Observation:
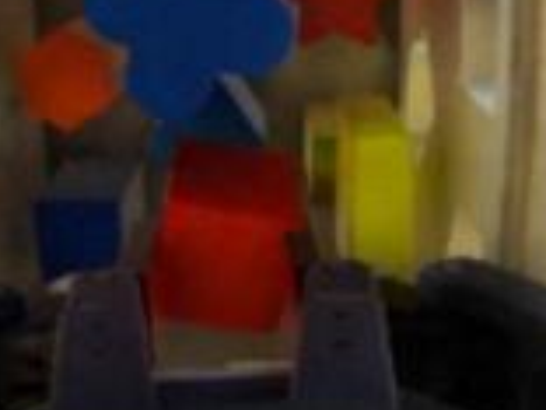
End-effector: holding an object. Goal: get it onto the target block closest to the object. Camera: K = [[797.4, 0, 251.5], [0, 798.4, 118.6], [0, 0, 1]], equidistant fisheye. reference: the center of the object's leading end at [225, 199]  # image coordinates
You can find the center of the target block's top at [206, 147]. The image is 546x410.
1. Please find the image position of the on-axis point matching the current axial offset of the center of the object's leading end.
[198, 180]
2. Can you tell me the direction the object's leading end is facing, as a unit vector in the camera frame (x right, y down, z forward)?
[-0.04, -0.35, 0.94]
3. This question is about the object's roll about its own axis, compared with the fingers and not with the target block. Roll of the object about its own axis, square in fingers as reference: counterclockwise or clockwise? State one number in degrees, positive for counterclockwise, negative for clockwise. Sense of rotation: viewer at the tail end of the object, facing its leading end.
-13
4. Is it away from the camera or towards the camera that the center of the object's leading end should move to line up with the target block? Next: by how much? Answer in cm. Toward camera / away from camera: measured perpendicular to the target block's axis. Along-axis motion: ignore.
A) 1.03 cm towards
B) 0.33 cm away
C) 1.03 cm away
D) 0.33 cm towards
D
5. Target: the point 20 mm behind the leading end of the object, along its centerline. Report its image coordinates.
[226, 238]
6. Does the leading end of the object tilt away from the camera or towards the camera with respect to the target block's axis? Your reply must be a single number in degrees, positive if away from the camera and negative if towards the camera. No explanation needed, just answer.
-6
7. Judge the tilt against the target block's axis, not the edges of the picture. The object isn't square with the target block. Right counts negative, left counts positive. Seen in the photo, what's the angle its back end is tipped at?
-5°
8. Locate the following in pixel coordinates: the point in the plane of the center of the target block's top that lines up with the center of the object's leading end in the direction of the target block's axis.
[230, 164]
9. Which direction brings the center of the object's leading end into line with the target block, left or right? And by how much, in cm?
0.75 cm left
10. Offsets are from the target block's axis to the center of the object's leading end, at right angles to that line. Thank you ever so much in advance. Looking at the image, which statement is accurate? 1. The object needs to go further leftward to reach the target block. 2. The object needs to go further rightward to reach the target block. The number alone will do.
1
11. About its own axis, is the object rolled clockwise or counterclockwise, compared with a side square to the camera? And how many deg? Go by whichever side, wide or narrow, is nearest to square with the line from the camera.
12° clockwise
